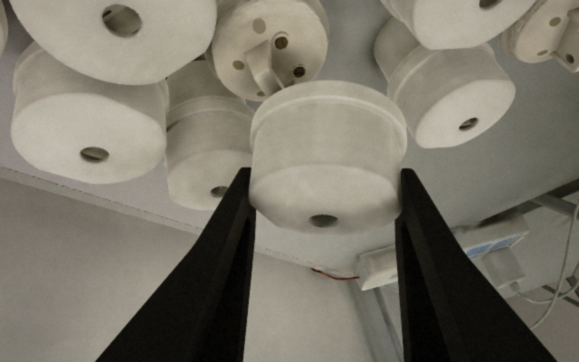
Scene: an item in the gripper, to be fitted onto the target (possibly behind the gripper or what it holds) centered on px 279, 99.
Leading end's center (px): x=326, y=135
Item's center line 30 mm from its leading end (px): x=324, y=217
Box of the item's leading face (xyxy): [252, 79, 406, 174]
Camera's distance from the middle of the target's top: 12.6 cm
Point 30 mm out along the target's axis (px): x=302, y=169
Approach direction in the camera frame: [-0.24, -0.82, 0.52]
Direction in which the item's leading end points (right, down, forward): [0.08, -0.86, 0.50]
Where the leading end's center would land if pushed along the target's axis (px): x=313, y=101
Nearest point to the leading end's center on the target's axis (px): x=291, y=135
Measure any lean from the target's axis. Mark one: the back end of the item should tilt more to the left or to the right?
right
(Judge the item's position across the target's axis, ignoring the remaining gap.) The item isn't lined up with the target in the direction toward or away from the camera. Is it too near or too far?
Too far
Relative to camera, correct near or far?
Near
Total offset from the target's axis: 13 mm
